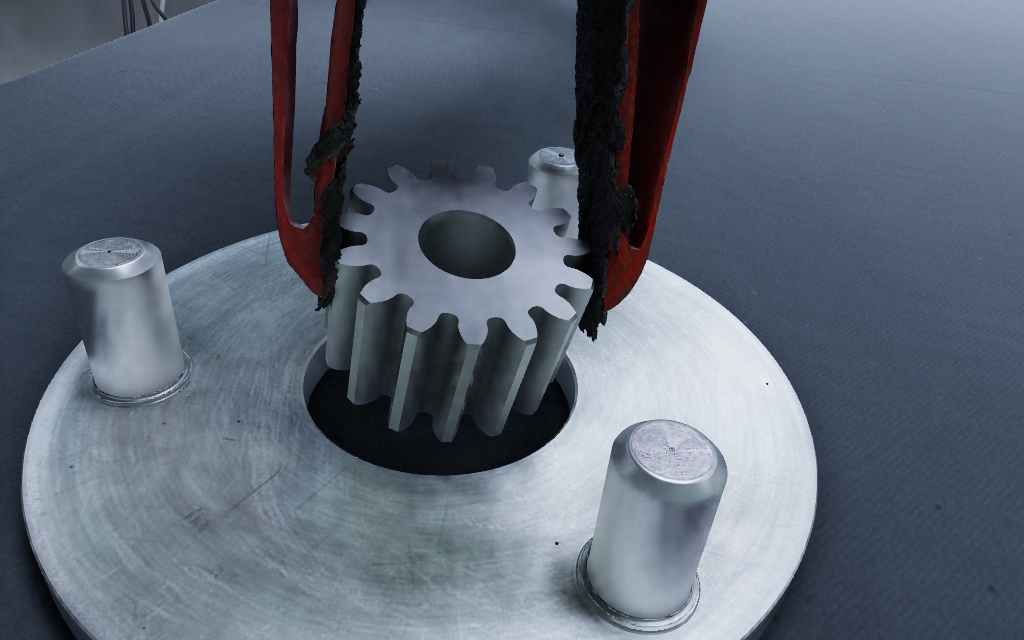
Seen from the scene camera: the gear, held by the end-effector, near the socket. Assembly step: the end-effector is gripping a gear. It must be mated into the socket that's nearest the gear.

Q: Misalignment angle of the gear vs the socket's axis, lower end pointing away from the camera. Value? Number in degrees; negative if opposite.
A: +14

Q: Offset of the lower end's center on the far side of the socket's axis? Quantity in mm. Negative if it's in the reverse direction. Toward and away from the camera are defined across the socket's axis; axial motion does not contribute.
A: 0

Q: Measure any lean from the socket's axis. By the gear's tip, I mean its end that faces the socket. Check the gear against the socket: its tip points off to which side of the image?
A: Left
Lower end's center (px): [442, 343]
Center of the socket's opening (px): [441, 374]
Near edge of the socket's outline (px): [438, 474]
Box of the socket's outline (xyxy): [303, 301, 575, 472]
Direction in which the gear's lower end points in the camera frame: [-0.22, 0.65, 0.73]
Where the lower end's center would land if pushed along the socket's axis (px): [441, 376]
